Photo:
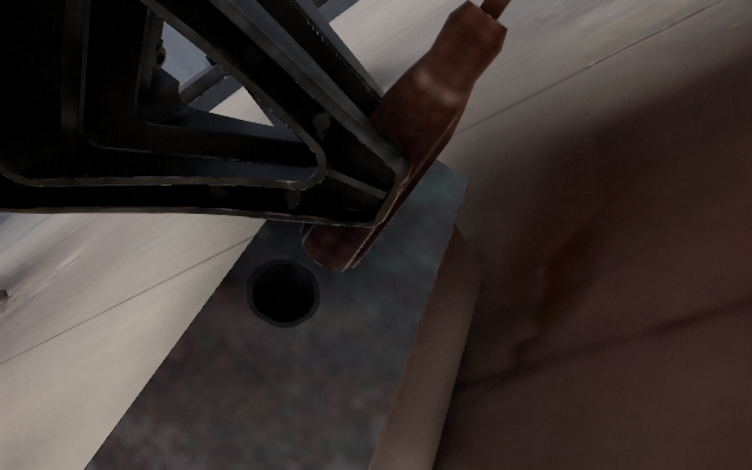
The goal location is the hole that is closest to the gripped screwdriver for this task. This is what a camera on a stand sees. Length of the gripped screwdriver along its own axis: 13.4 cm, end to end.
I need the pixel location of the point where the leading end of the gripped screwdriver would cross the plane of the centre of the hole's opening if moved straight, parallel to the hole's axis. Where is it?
(307, 284)
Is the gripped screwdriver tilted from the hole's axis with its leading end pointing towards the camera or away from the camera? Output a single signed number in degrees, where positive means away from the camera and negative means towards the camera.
-20
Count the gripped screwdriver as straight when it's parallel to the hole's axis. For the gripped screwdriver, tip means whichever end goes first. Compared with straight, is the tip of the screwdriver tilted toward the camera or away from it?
The tip is tilted 20° toward the camera.
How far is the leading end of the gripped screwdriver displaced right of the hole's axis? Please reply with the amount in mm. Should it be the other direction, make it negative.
4.2
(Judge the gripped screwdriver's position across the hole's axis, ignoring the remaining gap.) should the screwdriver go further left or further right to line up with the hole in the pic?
further left
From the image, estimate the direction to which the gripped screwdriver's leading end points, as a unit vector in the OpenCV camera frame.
[-0.52, 0.69, 0.51]
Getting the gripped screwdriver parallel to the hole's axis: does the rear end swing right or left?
left
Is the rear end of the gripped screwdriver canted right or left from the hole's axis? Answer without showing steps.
right
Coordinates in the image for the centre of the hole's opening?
(284, 292)
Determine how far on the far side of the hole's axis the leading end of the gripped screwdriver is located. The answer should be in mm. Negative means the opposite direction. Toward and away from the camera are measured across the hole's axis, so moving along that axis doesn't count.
4.5
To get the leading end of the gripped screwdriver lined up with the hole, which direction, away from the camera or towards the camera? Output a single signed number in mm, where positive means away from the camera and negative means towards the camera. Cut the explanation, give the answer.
-4.5
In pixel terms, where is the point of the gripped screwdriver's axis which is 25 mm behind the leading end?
(385, 163)
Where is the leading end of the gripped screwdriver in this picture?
(324, 253)
